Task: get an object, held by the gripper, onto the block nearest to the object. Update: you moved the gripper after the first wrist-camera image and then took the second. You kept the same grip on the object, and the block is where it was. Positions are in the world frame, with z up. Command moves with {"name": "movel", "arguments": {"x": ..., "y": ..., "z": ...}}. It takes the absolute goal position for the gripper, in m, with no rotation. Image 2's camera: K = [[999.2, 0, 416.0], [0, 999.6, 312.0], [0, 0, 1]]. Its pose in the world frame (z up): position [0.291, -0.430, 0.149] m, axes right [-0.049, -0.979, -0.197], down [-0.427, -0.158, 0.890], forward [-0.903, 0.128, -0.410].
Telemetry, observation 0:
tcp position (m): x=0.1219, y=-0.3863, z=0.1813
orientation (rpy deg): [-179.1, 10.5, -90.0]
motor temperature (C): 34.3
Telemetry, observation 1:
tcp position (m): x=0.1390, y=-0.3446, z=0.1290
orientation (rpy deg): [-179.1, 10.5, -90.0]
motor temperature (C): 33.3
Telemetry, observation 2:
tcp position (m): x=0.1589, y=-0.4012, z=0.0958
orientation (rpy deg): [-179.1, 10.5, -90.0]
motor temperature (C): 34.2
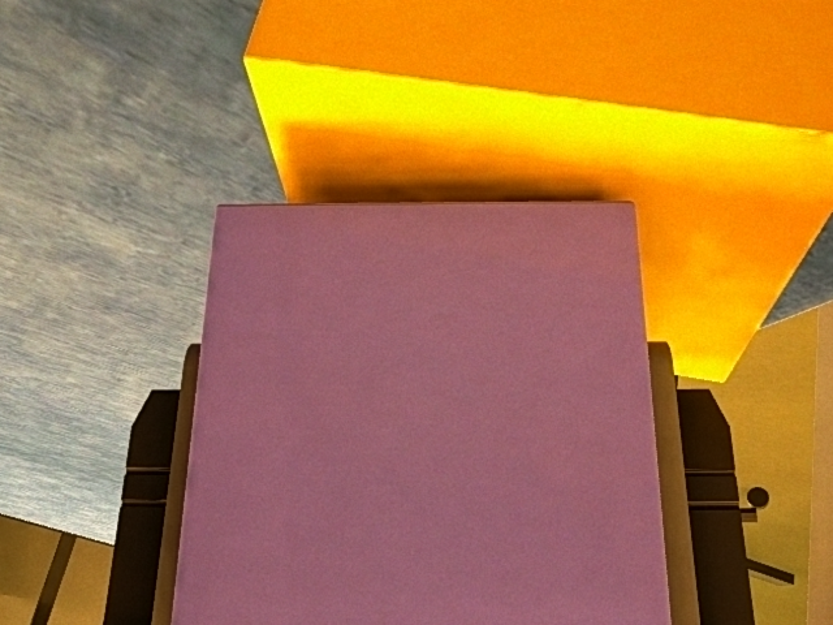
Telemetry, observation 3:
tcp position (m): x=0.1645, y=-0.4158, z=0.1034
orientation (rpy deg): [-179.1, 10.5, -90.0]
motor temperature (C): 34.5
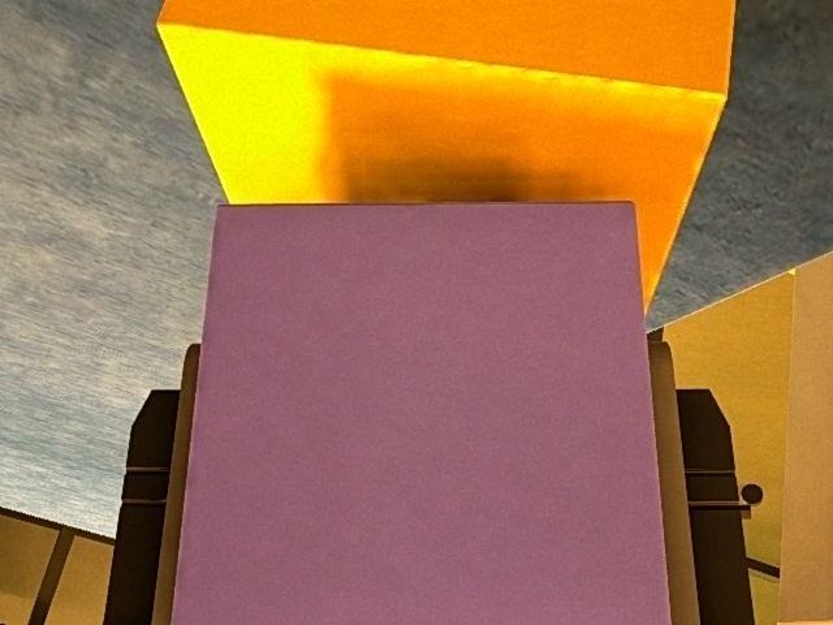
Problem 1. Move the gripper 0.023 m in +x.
{"name": "movel", "arguments": {"x": 0.1875, "y": -0.4158, "z": 0.1034}}
